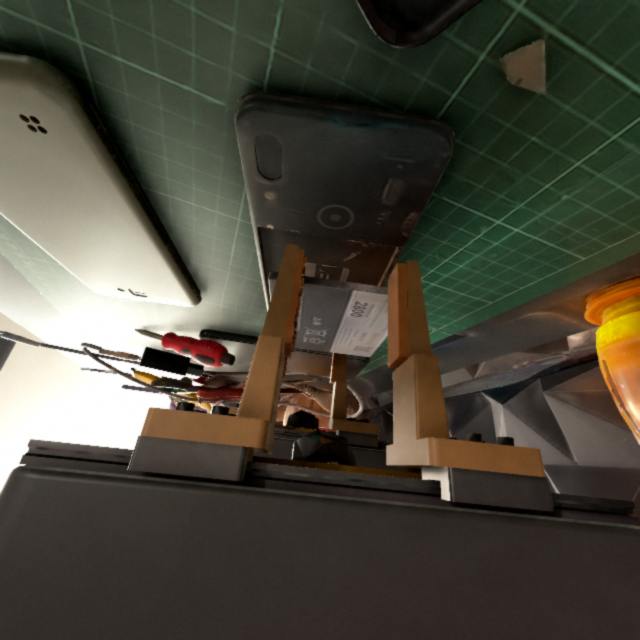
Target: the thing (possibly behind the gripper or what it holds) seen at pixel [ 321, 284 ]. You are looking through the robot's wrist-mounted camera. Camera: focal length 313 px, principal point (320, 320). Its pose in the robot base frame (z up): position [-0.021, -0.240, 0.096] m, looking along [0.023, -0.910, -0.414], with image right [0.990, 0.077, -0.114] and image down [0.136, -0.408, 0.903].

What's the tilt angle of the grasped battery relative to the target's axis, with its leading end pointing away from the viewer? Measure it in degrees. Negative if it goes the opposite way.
0
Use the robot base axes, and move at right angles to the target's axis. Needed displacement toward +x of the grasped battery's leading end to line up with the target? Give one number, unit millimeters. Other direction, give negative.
-7
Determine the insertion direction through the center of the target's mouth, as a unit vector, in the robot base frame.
[0.00, 0.00, -1.00]
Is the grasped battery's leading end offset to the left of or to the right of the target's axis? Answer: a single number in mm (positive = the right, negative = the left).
+8
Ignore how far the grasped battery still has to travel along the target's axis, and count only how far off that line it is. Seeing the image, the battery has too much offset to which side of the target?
The right
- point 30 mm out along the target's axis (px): (314, 335)
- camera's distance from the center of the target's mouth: 17.2 cm
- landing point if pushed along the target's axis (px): (335, 282)
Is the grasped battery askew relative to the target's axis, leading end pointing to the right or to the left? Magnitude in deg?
1° left
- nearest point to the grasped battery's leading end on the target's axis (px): (316, 322)
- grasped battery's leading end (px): (331, 320)
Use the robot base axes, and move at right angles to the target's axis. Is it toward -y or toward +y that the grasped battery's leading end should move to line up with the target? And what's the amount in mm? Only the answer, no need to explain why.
5 mm -y
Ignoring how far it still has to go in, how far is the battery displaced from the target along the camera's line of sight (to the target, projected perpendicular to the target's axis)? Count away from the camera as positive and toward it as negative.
-4 mm
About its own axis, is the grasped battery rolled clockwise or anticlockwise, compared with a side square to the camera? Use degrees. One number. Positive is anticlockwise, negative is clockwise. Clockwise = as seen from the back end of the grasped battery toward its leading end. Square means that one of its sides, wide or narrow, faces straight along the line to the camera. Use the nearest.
-5
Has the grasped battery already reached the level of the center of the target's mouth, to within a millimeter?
no
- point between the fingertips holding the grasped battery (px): (349, 265)
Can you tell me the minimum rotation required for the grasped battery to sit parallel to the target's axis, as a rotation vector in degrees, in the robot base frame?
[0, -1, 0]
